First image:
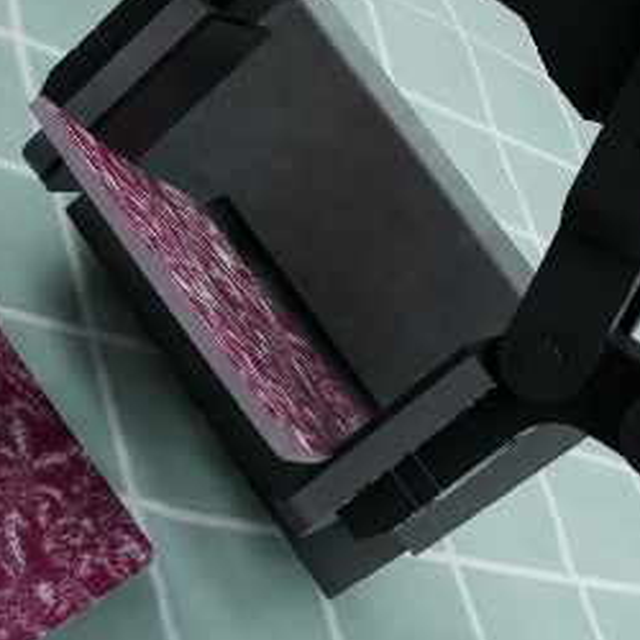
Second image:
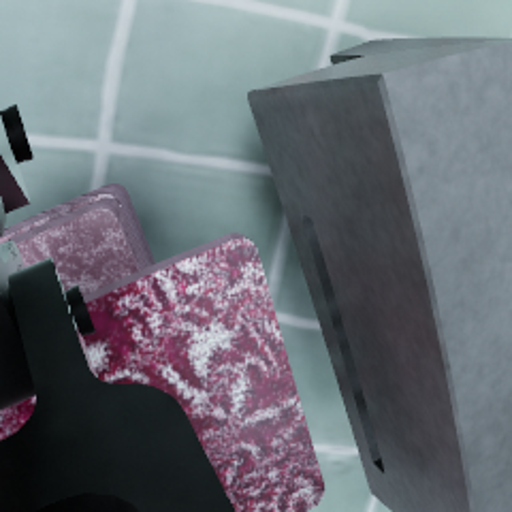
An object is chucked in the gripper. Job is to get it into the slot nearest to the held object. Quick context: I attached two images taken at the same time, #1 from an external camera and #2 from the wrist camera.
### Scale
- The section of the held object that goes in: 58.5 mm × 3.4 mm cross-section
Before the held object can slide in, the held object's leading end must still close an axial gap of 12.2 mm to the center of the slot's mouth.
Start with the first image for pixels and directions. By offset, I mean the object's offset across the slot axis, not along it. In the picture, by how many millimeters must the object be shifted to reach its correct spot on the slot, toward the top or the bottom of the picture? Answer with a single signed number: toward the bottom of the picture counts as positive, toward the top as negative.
+2 mm
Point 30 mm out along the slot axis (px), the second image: [213, 425]
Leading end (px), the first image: [285, 325]
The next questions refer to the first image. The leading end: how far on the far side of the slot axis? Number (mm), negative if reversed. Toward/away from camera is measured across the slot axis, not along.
0
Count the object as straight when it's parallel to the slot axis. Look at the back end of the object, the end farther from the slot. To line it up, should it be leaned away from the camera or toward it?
Away
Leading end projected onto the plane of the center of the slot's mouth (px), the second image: [344, 345]
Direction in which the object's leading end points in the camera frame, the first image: [0.24, 0.05, 0.97]
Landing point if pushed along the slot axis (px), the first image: [303, 319]
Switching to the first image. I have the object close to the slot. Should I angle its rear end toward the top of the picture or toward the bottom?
Bottom
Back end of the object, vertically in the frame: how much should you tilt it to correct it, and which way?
8°, down
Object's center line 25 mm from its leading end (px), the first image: [255, 313]
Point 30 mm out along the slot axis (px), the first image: [262, 348]
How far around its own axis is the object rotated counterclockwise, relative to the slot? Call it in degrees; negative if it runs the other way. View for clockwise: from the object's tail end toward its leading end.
3
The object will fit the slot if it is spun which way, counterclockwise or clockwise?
clockwise
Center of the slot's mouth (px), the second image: [346, 354]
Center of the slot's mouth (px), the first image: [309, 331]
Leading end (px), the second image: [291, 373]
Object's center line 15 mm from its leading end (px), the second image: [226, 408]
